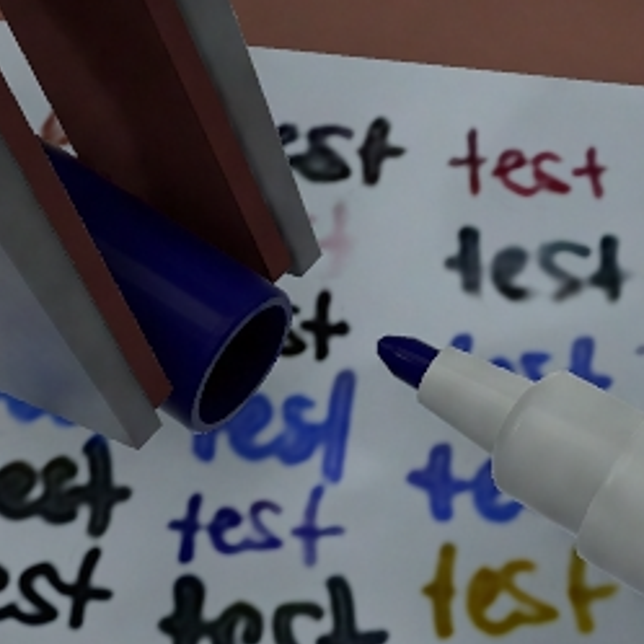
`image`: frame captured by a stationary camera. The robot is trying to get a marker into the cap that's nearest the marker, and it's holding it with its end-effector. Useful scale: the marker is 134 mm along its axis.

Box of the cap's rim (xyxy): [198, 305, 285, 423]
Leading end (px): (376, 340)
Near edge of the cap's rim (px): (221, 353)
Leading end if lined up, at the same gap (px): (318, 416)
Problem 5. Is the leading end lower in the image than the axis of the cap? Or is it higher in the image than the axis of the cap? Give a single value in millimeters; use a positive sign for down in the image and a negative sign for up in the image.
-9.1
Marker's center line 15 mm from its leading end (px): (508, 416)
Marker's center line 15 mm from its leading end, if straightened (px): (505, 424)
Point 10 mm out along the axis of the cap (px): (325, 421)
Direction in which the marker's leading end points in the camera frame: [-0.80, -0.49, 0.35]
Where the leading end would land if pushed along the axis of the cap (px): (301, 291)
